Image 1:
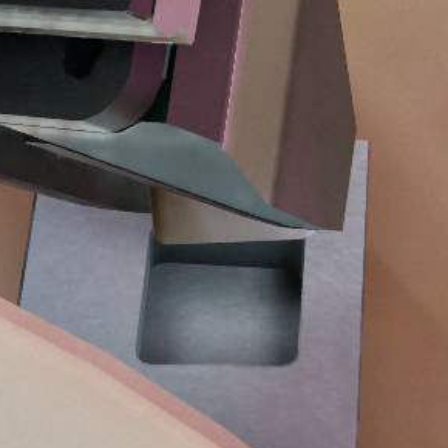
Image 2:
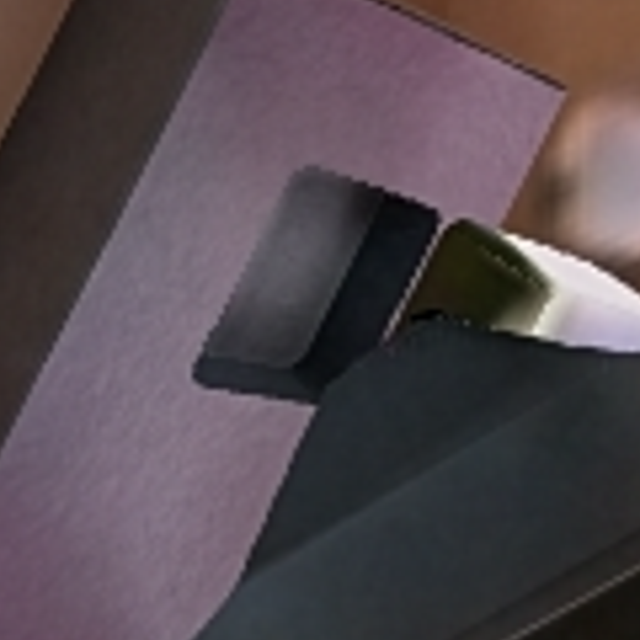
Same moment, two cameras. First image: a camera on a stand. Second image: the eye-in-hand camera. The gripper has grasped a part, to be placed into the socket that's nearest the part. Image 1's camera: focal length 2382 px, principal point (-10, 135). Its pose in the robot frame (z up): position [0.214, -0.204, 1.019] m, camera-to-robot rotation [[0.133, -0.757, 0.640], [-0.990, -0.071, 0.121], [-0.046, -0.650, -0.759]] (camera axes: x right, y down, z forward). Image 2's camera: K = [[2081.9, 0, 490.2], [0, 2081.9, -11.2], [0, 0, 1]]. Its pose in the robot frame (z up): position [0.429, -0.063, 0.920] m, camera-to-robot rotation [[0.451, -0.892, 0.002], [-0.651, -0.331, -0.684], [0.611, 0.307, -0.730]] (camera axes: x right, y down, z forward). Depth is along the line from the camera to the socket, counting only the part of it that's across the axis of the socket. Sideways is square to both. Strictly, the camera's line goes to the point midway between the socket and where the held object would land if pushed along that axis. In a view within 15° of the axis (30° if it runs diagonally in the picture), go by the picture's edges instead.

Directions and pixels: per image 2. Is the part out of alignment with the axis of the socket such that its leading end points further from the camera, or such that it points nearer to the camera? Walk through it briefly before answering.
Leading end at (472, 353)
10 mm back along its center line: (538, 401)
If it were straight, that would be at (543, 404)
The difference has a component of 5.5 px nearer to the camera
At about 7.62 px/mm, that's 5.5 / 7.62 = 0.7 mm
Its tail end leans asin(0.7 / 10) = 4° that way, so its leading end points further from the camera
Answer: further
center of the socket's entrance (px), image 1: (221, 294)
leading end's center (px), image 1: (239, 174)
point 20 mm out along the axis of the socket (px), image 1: (226, 194)
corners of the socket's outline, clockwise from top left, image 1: (150, 216), (306, 228), (297, 375), (133, 361)
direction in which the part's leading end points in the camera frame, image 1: [0.12, 0.66, 0.74]
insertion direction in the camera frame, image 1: [0.05, 0.65, 0.76]
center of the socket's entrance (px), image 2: (320, 294)
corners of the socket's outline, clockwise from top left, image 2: (300, 156), (447, 212), (340, 423), (186, 381)
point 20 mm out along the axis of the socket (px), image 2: (446, 388)
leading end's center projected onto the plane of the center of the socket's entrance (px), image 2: (348, 263)
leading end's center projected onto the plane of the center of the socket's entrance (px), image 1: (234, 272)
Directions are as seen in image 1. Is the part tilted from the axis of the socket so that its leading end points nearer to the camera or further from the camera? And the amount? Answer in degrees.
nearer, 1°
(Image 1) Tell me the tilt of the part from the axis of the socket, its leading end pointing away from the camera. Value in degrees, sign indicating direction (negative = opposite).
-1
